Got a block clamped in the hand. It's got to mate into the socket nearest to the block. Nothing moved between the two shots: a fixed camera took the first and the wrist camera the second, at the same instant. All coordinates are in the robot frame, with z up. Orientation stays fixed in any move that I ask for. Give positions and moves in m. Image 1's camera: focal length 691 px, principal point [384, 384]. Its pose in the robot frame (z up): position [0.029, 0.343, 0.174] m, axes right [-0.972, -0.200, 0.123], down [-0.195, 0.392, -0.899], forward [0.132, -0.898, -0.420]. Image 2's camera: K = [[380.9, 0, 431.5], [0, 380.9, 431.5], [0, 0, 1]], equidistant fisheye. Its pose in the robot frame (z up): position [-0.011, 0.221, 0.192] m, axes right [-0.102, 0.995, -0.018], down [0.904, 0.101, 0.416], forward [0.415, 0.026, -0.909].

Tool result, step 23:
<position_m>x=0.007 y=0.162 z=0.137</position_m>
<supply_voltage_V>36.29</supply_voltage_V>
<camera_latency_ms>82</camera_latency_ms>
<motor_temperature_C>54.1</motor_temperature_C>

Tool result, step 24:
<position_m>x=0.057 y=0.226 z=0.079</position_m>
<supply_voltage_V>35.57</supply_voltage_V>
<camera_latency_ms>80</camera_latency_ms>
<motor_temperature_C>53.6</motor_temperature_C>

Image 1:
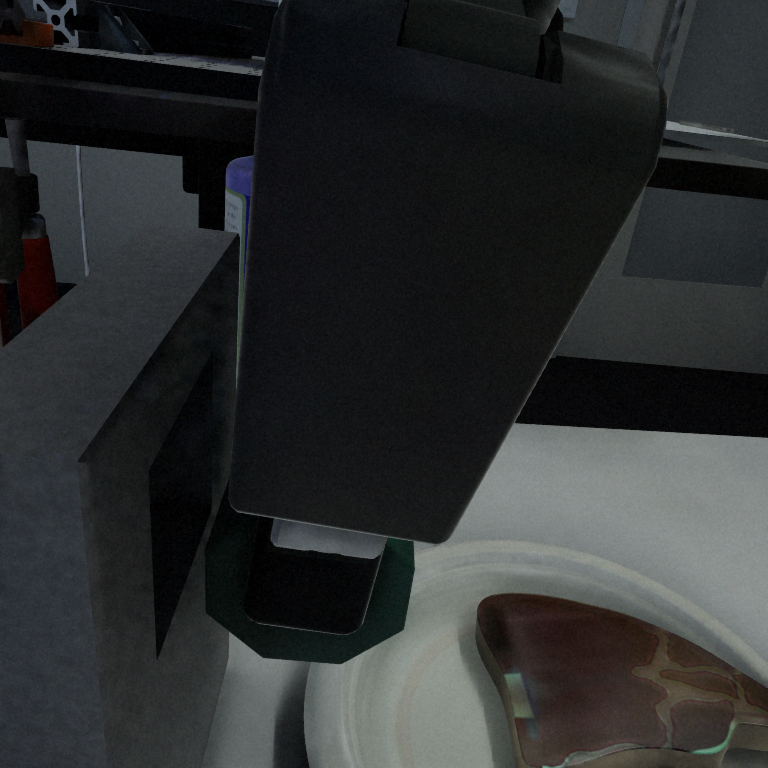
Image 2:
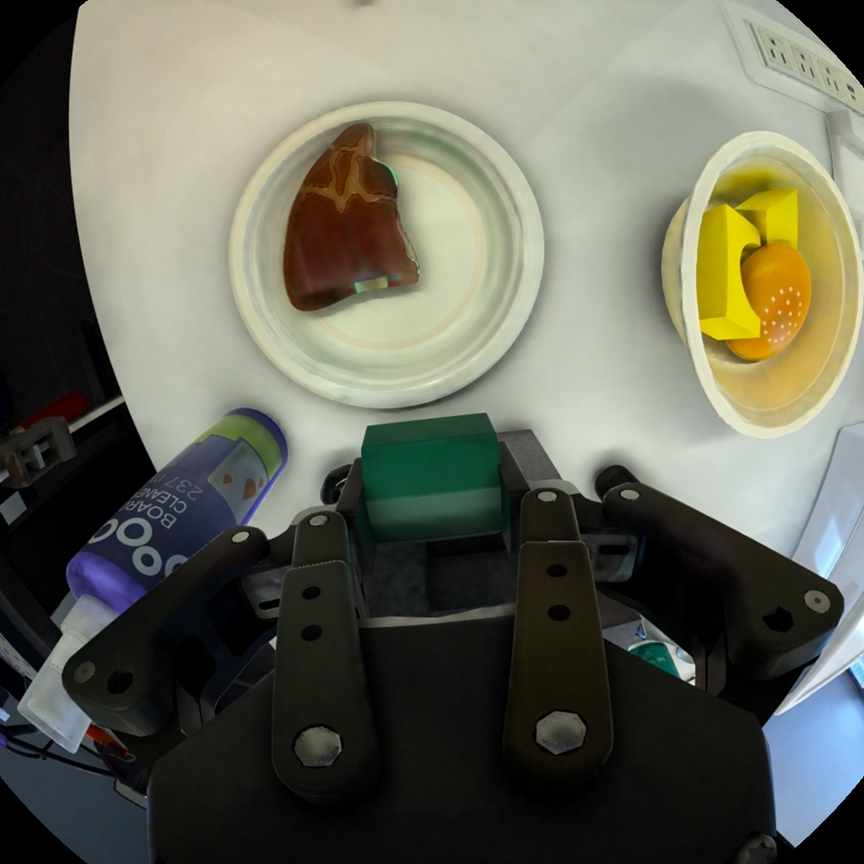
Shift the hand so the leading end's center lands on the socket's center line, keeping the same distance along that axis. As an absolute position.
x=0.054 y=0.241 z=0.094
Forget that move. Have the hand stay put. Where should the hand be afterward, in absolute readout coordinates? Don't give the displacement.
x=0.057 y=0.226 z=0.079
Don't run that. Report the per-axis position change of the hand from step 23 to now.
x=0.050 y=0.064 z=-0.058
